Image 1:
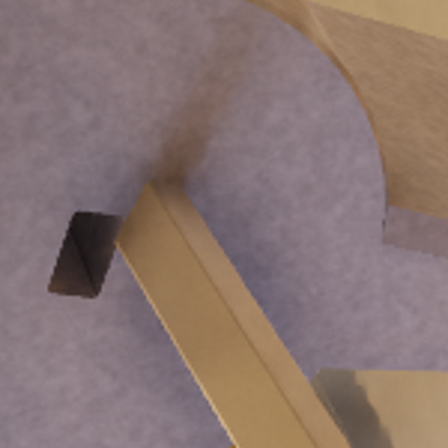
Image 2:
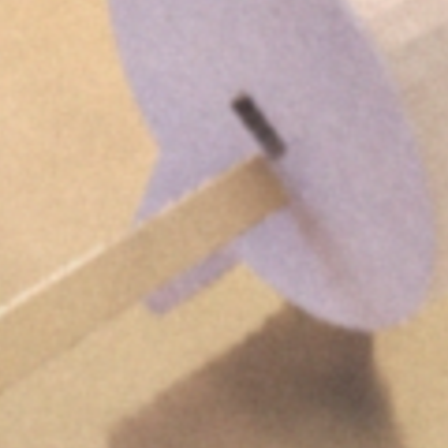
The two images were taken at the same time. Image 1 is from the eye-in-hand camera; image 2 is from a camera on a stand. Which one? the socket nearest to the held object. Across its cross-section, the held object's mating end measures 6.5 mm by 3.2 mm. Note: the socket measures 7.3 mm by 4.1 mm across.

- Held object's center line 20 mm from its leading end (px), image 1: (249, 369)
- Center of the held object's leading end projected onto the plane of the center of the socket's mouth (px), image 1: (147, 212)
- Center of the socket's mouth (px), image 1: (86, 255)
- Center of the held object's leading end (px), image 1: (148, 216)

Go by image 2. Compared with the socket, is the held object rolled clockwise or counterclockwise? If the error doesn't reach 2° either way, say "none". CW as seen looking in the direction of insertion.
Clockwise
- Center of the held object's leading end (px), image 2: (270, 178)
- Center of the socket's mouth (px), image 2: (258, 126)
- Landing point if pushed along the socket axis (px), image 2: (274, 175)
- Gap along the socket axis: 0.5 mm
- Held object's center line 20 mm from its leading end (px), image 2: (91, 297)

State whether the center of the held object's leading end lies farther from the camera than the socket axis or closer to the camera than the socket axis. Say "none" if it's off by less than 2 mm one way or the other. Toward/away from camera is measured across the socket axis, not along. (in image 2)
Farther

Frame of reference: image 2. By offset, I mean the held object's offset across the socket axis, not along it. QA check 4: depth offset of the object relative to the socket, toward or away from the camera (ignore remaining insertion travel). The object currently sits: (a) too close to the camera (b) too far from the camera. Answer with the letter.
b
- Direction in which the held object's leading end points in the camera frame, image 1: [-0.44, -0.50, 0.75]

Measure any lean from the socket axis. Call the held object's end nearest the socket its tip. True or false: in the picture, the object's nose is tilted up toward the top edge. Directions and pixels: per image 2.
True

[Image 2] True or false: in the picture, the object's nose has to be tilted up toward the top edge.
False

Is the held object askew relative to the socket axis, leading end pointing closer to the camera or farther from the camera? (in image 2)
Closer
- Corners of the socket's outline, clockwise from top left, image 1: (74, 209), (127, 217), (97, 299), (45, 292)
